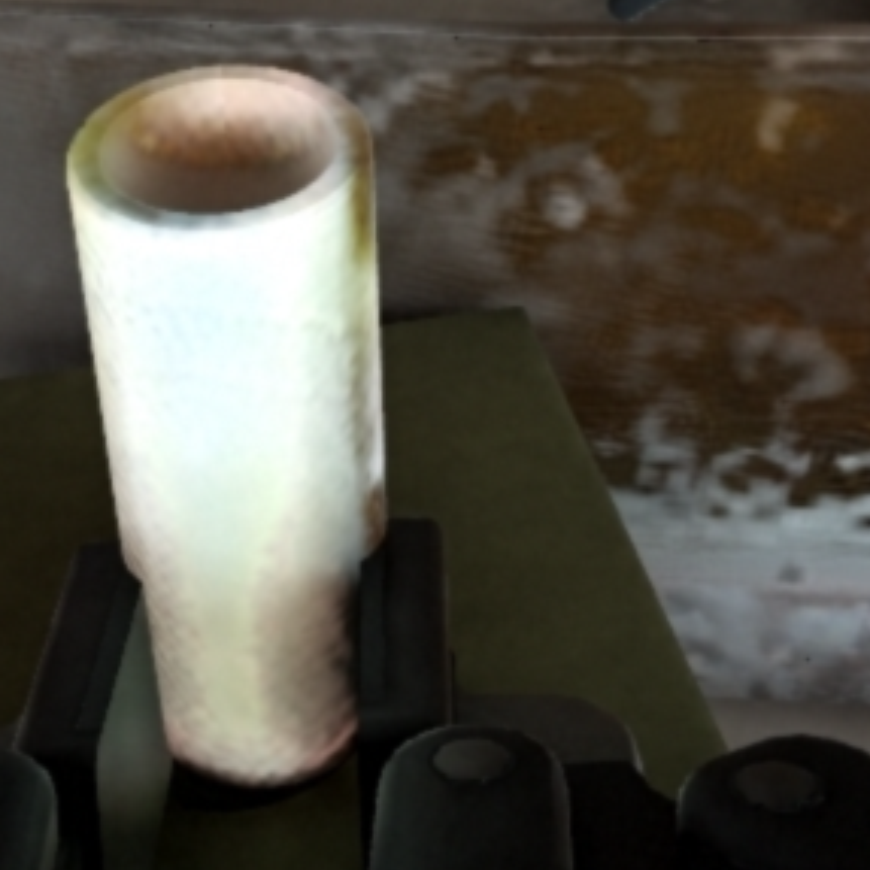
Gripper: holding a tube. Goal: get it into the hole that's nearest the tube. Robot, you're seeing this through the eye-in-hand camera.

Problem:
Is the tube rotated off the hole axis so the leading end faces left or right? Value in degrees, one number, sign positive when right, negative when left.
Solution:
-1
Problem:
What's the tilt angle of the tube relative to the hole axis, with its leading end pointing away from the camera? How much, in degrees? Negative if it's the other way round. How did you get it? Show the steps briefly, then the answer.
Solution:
If it were straight, the tube would be seen about 51° from end-on
It's seen about 40° from end-on
Its tail end leans 51 - 40 = 11° toward the camera, so its leading end points away from the camera
=> 11
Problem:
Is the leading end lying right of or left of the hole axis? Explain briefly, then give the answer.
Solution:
Leading end at [269, 685], hole at [240, 715]
Gap along the axis ≈ 3.0 mm
Pushed straight in, it lands at [272, 712]
Its miss has a component of 31.8 px right
Scale that way ≈ 11.11 px/mm
Offset = 31.8 / 11.11 = 2.9 mm
=> Right
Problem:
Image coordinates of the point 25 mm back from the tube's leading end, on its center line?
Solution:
[250, 486]
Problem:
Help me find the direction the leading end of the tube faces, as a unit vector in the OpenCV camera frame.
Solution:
[0.01, 0.83, 0.55]
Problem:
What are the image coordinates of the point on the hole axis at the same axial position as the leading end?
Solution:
[237, 689]
